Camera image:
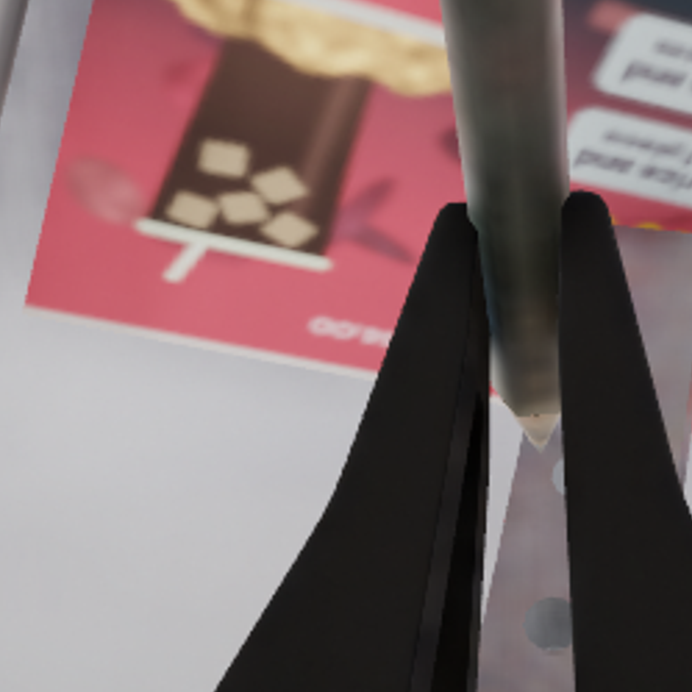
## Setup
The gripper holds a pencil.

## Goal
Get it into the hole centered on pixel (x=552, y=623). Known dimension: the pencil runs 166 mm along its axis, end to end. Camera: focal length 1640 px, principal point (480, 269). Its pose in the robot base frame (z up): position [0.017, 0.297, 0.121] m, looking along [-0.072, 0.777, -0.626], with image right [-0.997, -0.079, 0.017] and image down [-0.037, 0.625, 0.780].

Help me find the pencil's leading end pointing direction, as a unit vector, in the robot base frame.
[-0.15, 0.98, -0.11]

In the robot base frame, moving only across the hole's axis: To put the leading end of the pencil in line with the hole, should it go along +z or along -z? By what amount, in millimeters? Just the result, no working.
9.9 mm +z

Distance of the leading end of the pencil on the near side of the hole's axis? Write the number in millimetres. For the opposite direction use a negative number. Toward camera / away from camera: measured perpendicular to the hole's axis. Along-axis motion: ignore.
-9.9

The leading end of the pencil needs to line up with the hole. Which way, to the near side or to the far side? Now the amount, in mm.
9.9 mm to the near side

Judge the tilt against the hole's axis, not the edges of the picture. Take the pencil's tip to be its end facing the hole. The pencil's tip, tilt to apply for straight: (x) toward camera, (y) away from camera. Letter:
x

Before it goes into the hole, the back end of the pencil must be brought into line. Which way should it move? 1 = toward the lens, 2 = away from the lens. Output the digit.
2

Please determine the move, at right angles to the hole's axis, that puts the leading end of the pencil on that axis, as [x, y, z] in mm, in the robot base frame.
[-0.1, 0.0, 9.9]
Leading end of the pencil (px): (541, 454)
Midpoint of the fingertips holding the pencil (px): (524, 230)
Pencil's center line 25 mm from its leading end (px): (530, 335)
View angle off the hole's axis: 26.5°
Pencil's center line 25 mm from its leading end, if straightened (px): (530, 311)
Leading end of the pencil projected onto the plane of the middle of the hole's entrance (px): (547, 544)
